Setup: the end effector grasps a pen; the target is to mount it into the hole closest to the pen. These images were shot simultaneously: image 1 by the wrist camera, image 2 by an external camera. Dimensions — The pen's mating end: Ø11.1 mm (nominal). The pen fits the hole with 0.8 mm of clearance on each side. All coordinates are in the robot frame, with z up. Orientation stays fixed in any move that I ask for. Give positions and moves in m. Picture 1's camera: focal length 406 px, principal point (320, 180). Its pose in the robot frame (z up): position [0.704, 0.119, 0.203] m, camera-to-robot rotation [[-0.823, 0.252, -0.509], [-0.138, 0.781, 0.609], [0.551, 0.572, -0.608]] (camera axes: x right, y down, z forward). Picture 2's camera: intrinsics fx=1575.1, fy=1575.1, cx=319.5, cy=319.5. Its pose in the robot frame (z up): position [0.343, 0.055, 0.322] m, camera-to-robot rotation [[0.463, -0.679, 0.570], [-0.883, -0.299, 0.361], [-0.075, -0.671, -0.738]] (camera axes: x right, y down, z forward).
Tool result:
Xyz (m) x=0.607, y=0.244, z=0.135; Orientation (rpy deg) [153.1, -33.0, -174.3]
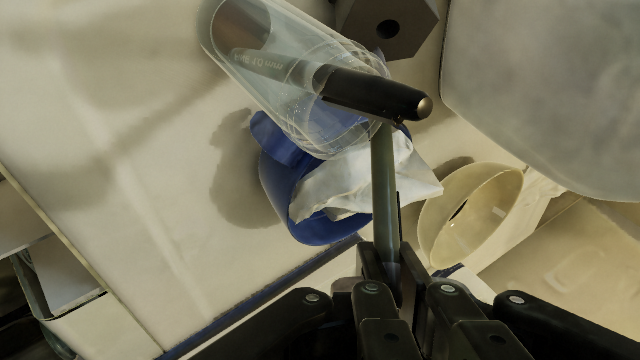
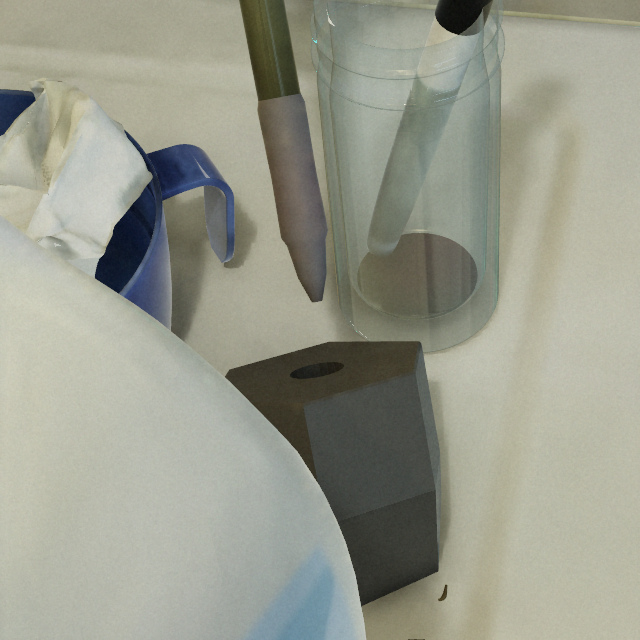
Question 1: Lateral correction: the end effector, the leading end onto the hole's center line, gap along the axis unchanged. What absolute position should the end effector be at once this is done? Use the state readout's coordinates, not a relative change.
x=0.601, y=0.243, z=0.139
